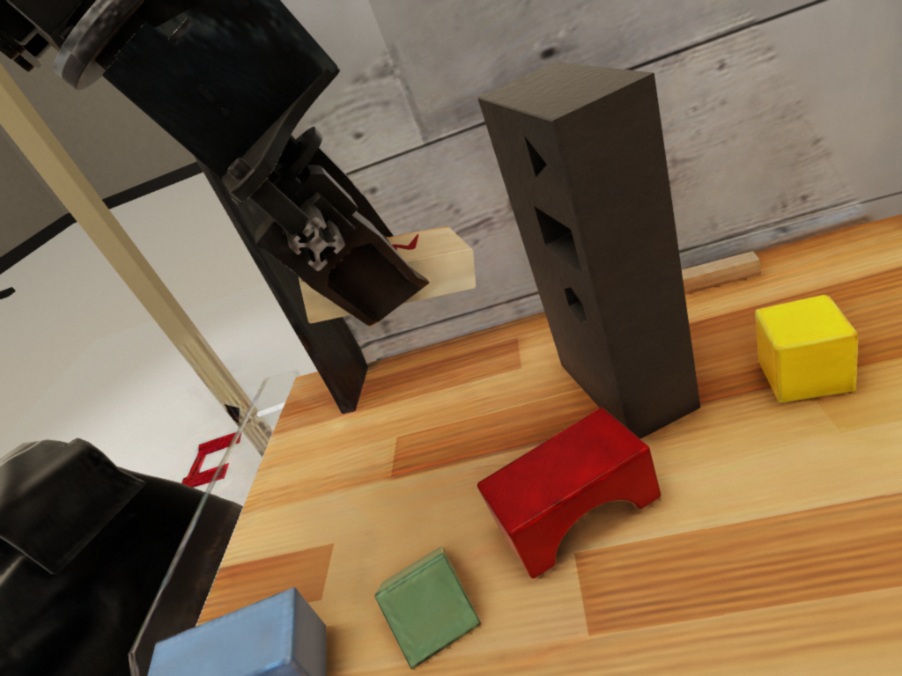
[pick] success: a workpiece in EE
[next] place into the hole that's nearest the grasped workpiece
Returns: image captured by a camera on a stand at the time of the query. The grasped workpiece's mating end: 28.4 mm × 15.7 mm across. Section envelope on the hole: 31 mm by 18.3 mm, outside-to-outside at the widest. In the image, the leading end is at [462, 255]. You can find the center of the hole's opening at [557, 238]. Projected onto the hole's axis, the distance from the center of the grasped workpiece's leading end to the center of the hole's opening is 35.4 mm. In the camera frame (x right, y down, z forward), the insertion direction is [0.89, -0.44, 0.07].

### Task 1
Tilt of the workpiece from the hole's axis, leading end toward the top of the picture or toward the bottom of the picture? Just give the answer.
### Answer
down

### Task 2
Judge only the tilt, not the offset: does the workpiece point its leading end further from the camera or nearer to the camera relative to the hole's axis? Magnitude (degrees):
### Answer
8 degrees further

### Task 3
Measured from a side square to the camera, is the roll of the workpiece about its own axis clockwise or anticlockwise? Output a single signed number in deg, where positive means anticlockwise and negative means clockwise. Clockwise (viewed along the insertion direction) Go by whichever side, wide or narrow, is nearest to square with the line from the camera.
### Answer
-22
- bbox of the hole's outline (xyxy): [533, 205, 582, 273]
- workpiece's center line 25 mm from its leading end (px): [397, 267]
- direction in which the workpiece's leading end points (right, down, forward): [0.95, -0.21, 0.22]
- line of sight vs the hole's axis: 72 degrees
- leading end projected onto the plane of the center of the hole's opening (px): [546, 215]
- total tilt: 17 degrees
